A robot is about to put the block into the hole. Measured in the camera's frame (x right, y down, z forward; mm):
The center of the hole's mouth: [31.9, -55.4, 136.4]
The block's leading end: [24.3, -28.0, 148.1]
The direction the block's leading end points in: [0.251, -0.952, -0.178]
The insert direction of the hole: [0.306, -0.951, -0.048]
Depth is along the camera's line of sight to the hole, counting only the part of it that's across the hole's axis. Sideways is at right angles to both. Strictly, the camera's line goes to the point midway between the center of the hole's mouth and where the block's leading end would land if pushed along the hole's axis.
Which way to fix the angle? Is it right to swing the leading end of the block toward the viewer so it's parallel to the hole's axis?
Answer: No
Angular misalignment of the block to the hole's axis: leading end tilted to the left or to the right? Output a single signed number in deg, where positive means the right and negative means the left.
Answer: -2
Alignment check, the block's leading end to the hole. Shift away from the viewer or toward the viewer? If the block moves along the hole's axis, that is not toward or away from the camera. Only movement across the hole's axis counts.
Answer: Toward
